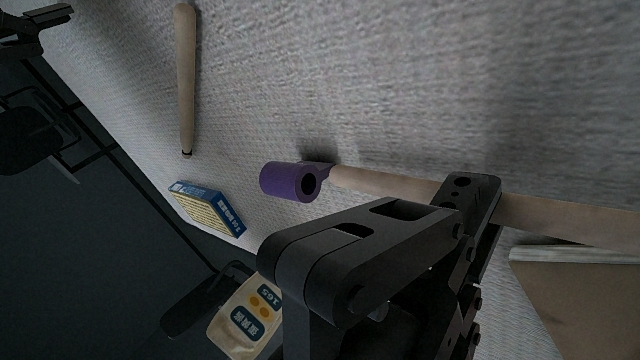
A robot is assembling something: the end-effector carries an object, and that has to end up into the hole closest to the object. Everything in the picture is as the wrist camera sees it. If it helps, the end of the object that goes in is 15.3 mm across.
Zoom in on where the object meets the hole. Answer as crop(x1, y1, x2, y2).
crop(280, 80, 430, 230)
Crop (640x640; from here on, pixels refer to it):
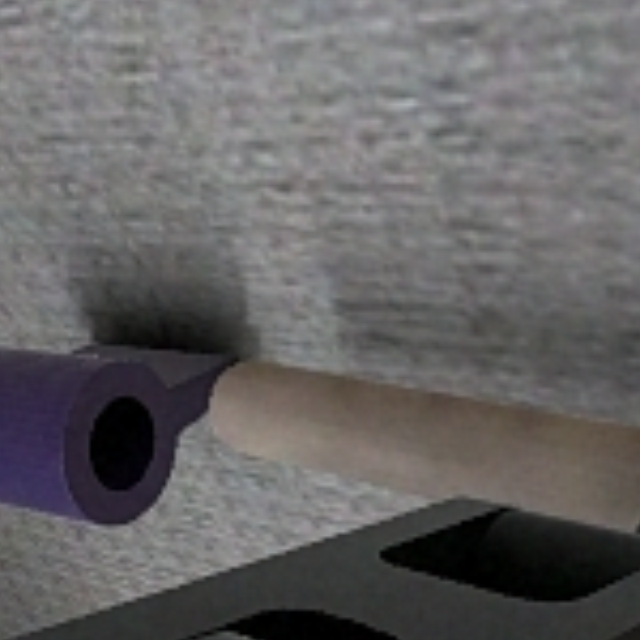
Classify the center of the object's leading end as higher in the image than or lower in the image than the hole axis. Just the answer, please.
Higher
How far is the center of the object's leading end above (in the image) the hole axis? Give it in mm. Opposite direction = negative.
+9.4
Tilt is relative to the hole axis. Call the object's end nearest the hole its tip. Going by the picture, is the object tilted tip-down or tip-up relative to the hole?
tip-up
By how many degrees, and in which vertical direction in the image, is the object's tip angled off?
3° up
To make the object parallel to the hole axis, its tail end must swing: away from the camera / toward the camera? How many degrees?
Away, 4°
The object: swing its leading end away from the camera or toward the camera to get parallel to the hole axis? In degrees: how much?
Toward, 4°
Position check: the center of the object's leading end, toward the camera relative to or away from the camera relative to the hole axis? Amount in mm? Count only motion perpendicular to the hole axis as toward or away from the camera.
Away, 2.5 mm
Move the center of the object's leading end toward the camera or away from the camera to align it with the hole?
Toward
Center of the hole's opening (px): (123, 443)
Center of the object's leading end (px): (230, 402)
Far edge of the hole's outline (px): (155, 447)
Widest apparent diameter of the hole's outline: 96 px
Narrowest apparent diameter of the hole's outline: 65 px
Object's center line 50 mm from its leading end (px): (500, 452)
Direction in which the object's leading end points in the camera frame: [-0.69, -0.15, 0.71]
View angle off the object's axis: 47°
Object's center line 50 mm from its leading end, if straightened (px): (516, 436)
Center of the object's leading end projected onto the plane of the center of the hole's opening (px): (140, 391)
